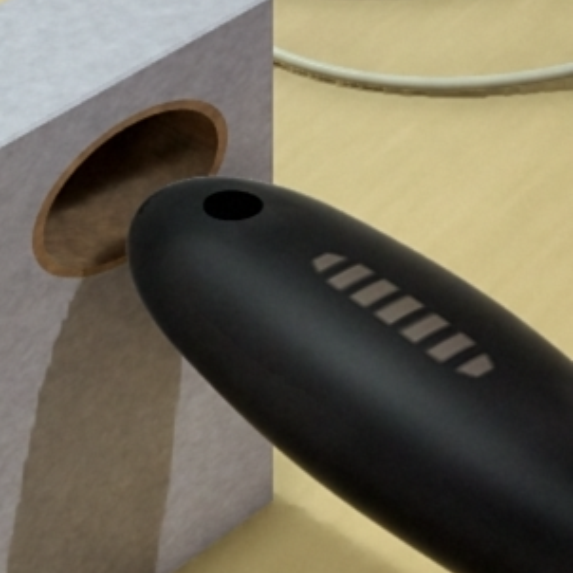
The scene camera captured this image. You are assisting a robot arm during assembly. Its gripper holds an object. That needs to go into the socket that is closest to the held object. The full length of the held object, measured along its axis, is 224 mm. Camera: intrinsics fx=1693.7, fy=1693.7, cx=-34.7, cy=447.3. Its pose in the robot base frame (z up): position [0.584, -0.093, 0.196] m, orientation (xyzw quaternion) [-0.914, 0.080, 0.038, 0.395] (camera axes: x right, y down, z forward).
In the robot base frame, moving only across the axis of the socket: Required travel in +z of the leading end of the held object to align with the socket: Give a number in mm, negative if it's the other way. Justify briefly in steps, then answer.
Move down in the image ≈ 0.1 mm, along [-0.63, -0.39, -0.67]
Move away from the camera ≈ -0.5 mm, along [0.57, 0.35, -0.74]
z: 0.1 × -0.67 + -0.5 × -0.74 = 0.3 mm
Answer: 0.3

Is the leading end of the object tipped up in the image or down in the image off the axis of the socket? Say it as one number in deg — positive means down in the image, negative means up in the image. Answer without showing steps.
-5

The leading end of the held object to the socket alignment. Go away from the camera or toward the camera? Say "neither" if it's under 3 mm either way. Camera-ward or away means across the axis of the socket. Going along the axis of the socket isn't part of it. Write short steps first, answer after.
Leading end at (156, 201), socket at (133, 189)
Gap along the axis ≈ 3.7 mm
Pushed straight in, it lands at (136, 189)
Its miss has a component of 2.8 px away from the camera
Scale that way ≈ 5.06 px/mm
Offset = 2.8 / 5.06 = 0.6 mm
Answer: neither

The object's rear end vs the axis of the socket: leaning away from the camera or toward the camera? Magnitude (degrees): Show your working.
If it were straight, the object would be seen about 52° from end-on
It's seen about 50° from end-on
Its rear end leans 52 - 50 = 2° toward the camera, so its leading end points away from the camera
Answer: 2° toward

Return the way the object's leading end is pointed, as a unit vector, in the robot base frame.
[-0.44, 0.90, 0.03]

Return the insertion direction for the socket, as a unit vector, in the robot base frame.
[-0.53, 0.85, 0.00]

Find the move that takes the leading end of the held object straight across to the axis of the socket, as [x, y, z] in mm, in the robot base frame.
[-0.4, -0.2, 0.3]

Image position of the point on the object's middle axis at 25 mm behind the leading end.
(293, 301)

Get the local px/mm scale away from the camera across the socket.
5.1

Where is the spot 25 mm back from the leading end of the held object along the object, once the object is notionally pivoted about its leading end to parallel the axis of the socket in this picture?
(309, 287)
